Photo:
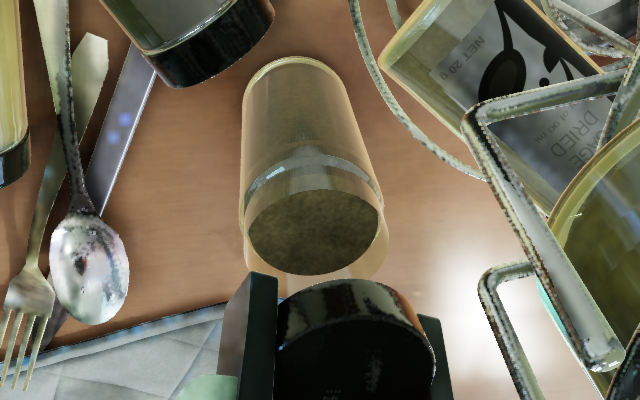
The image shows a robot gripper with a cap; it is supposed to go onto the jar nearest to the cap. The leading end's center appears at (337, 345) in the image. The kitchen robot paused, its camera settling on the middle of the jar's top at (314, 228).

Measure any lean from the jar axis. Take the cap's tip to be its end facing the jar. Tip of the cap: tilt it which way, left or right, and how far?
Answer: 5° to the right

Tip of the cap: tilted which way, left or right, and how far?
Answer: 5° to the left

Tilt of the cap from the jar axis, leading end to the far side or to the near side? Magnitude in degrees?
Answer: far side, 6°

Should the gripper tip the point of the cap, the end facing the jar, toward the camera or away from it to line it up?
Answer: Toward the camera

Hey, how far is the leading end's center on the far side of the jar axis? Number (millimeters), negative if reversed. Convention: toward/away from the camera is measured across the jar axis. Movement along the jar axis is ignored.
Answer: 16.3

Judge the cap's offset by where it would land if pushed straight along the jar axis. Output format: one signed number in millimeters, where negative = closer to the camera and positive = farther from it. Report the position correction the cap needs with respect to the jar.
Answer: -16.3

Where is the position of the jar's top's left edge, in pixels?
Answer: (249, 238)

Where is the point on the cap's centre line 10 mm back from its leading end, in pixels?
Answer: (345, 374)

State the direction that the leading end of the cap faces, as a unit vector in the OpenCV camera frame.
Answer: [-0.18, -0.49, 0.85]

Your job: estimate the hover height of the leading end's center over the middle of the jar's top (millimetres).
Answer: 28.9 mm

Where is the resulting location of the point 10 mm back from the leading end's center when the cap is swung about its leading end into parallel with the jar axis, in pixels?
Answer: (342, 378)

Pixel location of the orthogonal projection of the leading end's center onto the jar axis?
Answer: (325, 303)

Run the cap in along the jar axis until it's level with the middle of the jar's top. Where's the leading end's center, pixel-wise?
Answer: (324, 268)
